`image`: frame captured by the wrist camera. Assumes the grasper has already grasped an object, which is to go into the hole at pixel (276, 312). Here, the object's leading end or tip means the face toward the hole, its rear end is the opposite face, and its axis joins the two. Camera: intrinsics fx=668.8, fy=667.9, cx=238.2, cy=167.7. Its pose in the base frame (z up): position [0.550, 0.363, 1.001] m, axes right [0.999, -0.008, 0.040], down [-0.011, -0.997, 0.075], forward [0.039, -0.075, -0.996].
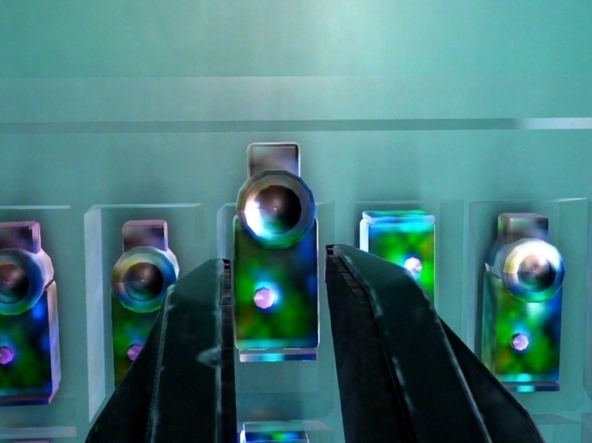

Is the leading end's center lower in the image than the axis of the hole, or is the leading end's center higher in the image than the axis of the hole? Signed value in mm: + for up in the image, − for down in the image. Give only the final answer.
15

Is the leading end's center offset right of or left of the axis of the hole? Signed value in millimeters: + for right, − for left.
-2

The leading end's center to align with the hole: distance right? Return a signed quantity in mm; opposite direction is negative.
2

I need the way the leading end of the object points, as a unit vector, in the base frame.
[0.02, -0.05, -1.00]

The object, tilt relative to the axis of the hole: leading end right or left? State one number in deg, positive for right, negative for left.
1

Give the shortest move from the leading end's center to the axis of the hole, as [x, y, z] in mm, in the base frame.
[1.8, -15.2, 0.0]

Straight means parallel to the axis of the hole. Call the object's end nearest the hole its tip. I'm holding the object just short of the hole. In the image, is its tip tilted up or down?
Down

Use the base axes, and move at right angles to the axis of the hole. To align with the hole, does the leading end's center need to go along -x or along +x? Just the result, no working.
+x

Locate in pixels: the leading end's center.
[273, 244]

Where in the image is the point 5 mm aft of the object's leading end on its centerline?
[275, 249]

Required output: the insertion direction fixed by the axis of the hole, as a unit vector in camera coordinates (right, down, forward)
[-0.04, -0.08, 1.00]

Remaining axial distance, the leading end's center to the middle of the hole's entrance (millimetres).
14 mm

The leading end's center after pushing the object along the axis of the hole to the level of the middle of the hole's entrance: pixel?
[266, 230]
